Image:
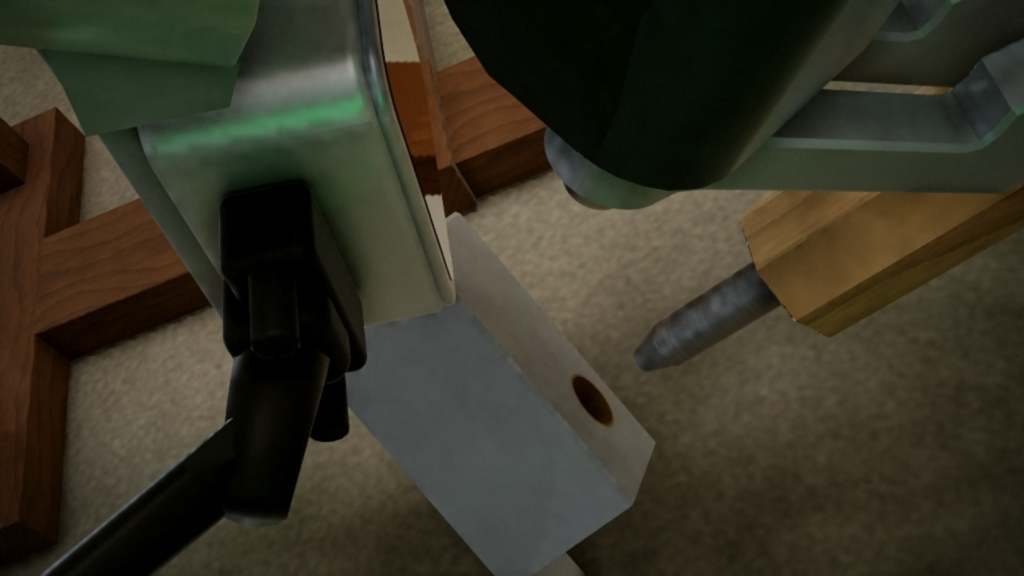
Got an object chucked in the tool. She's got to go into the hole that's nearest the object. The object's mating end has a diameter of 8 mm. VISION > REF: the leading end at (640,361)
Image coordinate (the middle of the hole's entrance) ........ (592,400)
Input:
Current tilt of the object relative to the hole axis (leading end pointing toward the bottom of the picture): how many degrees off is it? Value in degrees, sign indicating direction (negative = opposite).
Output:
-4

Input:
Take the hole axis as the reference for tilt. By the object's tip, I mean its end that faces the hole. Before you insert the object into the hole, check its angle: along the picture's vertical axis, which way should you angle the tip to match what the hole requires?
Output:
Down

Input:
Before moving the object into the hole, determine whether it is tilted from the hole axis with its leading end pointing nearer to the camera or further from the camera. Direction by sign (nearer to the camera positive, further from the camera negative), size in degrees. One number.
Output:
-11

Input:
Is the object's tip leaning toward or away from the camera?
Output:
It's leaning away from the camera.

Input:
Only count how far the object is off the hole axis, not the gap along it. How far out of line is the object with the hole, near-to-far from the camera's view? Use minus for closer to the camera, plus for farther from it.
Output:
-5.7 mm

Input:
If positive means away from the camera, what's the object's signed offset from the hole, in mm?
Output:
-5.7 mm

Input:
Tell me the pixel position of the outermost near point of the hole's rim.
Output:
(583,407)

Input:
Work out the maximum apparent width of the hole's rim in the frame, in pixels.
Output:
58 px

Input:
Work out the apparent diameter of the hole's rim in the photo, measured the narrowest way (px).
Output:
21 px

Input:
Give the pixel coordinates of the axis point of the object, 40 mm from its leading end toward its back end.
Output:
(843,236)

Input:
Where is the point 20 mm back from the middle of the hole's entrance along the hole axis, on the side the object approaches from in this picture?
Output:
(681,333)

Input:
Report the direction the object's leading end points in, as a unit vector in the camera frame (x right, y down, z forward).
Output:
[-0.68, 0.49, 0.54]

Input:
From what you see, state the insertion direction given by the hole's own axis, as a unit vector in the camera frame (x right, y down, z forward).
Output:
[-0.72, 0.59, 0.37]

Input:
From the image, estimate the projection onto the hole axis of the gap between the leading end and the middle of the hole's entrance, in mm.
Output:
13.2 mm

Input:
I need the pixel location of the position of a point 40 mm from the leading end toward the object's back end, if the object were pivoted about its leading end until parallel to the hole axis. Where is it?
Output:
(839,211)

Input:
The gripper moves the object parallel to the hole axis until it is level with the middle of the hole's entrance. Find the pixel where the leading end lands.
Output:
(581,406)
